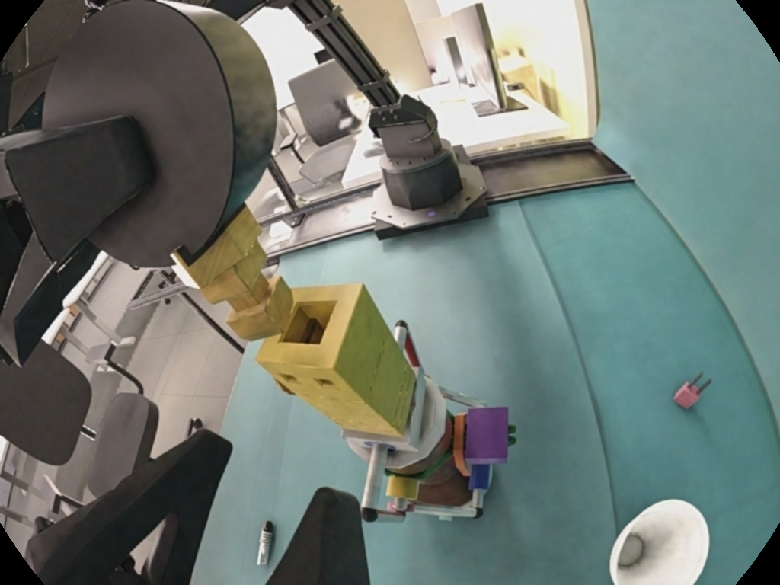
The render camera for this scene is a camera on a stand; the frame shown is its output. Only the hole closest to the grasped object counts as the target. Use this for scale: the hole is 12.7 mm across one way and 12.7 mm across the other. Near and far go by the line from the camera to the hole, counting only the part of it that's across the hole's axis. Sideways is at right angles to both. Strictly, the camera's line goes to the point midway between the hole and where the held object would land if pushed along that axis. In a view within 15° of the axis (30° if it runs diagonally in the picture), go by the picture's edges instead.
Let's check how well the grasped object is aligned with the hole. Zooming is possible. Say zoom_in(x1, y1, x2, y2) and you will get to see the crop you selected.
zoom_in(90, 110, 410, 430)
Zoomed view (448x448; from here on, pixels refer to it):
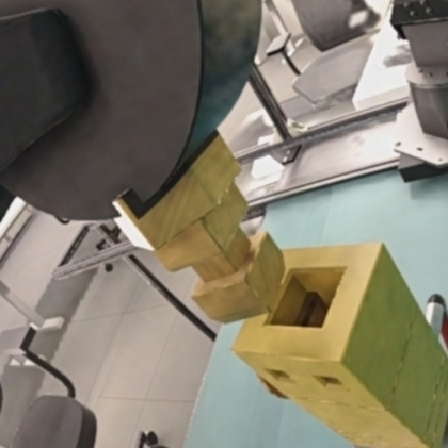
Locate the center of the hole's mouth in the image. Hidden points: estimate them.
[304, 296]
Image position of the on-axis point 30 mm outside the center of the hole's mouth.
[209, 176]
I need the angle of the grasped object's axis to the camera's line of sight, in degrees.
61
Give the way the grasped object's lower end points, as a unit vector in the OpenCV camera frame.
[0.35, 0.72, 0.59]
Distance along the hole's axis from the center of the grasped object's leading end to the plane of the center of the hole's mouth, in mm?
9.1 mm
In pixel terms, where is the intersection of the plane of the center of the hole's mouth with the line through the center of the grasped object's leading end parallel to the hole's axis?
[284, 326]
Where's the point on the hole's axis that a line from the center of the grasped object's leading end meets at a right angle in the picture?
[278, 265]
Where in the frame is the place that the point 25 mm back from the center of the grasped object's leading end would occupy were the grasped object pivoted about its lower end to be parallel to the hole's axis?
[162, 190]
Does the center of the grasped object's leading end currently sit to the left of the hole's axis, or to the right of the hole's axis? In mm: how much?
6.7 mm left
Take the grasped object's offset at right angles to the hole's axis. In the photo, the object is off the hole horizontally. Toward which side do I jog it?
The right side
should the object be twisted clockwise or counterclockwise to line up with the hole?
clockwise
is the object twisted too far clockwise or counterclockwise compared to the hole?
counterclockwise
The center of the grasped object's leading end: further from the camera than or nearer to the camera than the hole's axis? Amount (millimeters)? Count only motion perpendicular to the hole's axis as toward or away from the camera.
2.5 mm nearer
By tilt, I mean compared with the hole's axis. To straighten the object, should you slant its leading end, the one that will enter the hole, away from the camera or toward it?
away
